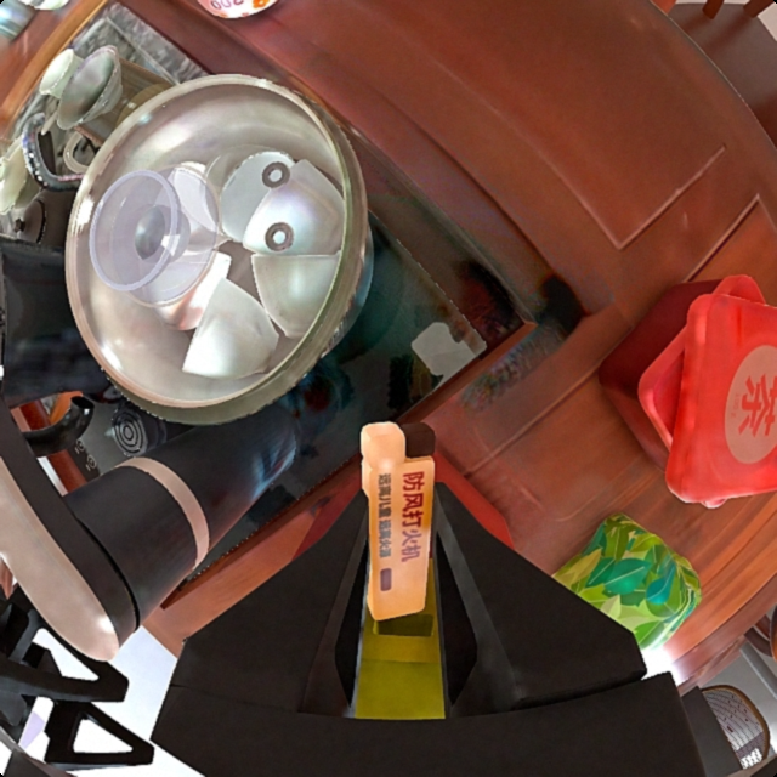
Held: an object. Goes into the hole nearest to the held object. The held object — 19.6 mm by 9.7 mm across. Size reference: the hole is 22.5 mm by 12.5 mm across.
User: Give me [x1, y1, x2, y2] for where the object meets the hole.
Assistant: [230, 410, 520, 700]
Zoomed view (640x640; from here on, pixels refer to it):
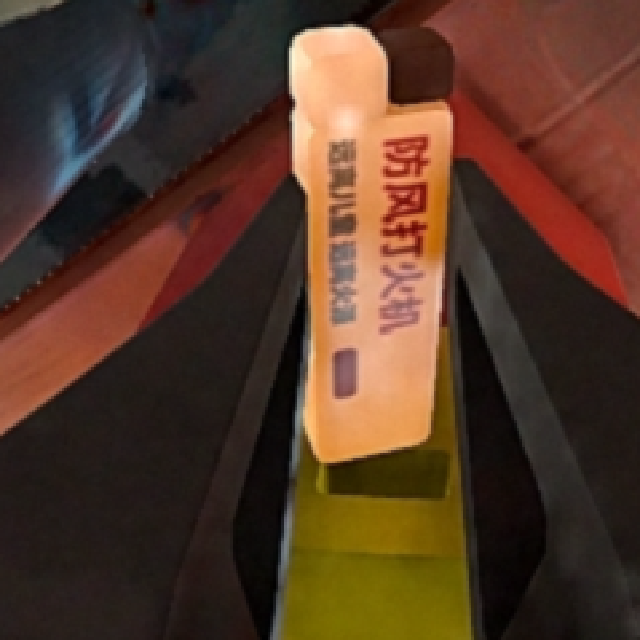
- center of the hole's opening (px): (384, 472)
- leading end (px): (367, 437)
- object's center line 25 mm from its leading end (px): (368, 329)
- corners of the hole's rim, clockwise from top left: (324, 444), (451, 449), (450, 499), (314, 493)
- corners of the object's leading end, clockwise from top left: (304, 427), (411, 406), (430, 445), (319, 469)
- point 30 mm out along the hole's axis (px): (385, 339)
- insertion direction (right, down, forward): [0.02, 0.98, 0.18]
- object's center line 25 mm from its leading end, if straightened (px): (365, 320)
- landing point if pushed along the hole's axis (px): (367, 471)
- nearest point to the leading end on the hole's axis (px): (384, 438)
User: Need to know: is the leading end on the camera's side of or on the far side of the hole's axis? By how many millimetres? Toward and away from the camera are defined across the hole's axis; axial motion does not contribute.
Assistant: 0.3 mm to the far side
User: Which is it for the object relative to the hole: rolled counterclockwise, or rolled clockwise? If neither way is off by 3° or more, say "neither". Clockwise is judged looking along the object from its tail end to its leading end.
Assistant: counterclockwise
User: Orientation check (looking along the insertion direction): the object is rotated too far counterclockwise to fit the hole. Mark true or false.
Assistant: True
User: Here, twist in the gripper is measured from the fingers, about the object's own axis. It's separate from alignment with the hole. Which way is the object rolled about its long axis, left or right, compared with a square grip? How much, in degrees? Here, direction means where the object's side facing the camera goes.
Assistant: 17° right
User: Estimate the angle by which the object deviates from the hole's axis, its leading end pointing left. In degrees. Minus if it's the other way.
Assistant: 1
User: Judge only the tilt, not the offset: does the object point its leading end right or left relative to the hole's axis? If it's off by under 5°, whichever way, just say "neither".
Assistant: neither
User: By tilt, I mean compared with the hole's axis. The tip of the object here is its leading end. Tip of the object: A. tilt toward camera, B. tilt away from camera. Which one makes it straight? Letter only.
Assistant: A
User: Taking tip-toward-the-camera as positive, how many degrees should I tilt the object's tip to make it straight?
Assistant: 5 degrees
